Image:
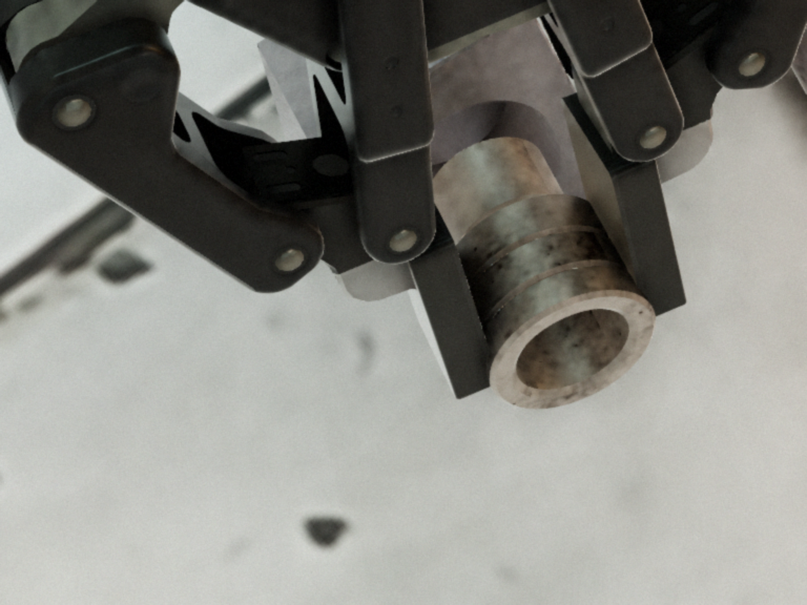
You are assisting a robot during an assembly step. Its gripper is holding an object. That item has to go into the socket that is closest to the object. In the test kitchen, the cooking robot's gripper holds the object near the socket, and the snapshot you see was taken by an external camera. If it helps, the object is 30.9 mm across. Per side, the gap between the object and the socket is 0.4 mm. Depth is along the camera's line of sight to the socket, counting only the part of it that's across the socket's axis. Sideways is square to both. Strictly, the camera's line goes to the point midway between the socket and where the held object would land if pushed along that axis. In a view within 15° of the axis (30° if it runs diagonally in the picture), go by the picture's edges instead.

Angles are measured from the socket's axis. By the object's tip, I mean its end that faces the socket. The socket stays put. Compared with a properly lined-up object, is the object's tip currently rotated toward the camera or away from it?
The tip is rotated 10° toward the camera.
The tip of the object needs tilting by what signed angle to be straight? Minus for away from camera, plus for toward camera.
-10°
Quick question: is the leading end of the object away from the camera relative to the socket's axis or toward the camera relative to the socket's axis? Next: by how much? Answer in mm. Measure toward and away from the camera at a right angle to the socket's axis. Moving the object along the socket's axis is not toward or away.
toward, 0.5 mm
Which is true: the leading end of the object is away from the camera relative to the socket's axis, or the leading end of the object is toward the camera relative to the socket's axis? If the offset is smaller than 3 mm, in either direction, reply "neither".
neither
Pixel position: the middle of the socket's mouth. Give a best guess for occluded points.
(480, 173)
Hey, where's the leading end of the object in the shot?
(484, 179)
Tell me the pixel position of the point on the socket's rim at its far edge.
(513, 226)
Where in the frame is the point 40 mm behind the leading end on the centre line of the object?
(569, 343)
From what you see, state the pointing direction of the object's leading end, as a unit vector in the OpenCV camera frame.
[-0.34, -0.74, 0.58]
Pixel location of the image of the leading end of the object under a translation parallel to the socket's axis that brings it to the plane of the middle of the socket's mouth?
(479, 171)
